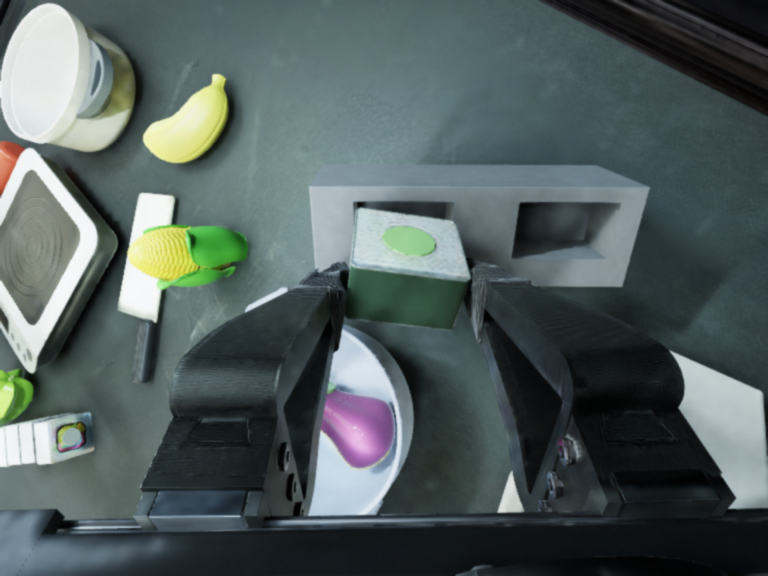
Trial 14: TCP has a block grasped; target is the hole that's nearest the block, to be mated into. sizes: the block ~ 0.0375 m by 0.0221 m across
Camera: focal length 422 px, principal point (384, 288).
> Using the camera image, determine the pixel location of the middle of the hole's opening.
(402, 230)
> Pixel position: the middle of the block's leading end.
(401, 238)
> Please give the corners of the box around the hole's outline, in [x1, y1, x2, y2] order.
[353, 201, 454, 258]
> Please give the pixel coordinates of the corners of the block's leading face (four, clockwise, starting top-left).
(357, 206), (455, 220), (441, 266), (350, 255)
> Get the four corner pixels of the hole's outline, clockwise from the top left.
(353, 201), (454, 201), (449, 258), (354, 258)
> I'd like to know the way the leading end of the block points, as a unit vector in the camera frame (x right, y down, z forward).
[0.00, -0.61, 0.79]
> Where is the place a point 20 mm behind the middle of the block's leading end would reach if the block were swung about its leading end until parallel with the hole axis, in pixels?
(403, 257)
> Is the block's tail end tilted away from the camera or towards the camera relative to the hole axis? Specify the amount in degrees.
12° away
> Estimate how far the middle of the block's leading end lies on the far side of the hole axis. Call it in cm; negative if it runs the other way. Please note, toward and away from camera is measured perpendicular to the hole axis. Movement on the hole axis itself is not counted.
0.03
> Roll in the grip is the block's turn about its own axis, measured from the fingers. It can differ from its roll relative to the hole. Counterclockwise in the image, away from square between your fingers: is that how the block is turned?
No
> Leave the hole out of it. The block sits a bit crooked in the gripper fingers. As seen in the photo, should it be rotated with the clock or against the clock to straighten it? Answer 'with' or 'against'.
against
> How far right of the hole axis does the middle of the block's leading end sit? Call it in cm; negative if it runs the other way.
-0.08
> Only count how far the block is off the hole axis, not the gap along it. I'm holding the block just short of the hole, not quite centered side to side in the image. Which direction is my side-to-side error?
Leftward.
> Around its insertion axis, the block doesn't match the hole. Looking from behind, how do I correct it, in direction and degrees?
Counter-clockwise by 9°
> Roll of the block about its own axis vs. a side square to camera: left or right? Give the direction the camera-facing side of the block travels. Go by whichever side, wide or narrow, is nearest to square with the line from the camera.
right
